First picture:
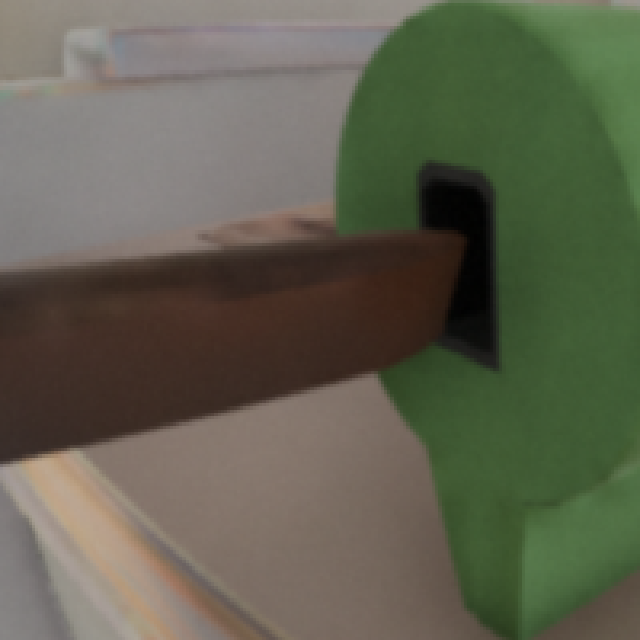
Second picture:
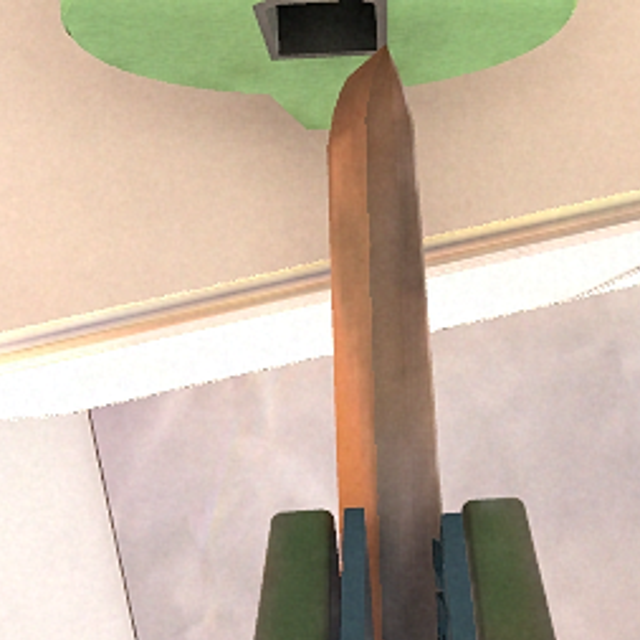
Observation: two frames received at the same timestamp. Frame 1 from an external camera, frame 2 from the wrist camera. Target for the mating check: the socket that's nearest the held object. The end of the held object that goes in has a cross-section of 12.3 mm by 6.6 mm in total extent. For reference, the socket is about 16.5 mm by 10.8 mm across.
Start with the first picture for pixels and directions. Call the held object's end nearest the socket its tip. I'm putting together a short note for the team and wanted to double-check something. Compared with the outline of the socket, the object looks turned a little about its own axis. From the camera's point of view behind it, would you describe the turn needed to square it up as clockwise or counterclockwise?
Counterclockwise
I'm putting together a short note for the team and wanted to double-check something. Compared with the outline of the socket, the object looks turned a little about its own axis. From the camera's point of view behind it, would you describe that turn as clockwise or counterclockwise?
Clockwise
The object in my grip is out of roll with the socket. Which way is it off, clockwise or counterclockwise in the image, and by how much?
Clockwise, by 23°.
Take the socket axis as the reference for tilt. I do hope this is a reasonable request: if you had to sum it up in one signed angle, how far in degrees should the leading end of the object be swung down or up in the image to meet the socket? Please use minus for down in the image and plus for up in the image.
+2°
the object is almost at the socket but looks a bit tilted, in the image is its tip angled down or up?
its tip is angled down.
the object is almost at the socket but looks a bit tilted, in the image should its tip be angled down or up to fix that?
its tip should be angled up.
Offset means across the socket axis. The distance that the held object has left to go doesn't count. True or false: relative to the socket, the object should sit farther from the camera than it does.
True
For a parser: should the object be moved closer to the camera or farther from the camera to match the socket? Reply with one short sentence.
It should be moved farther from the camera.
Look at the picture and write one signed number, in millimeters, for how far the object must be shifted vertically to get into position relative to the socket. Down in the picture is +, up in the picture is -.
-1.9 mm
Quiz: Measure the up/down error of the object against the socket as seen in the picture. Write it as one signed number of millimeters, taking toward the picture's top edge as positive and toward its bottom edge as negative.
-1.9 mm
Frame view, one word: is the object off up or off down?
down
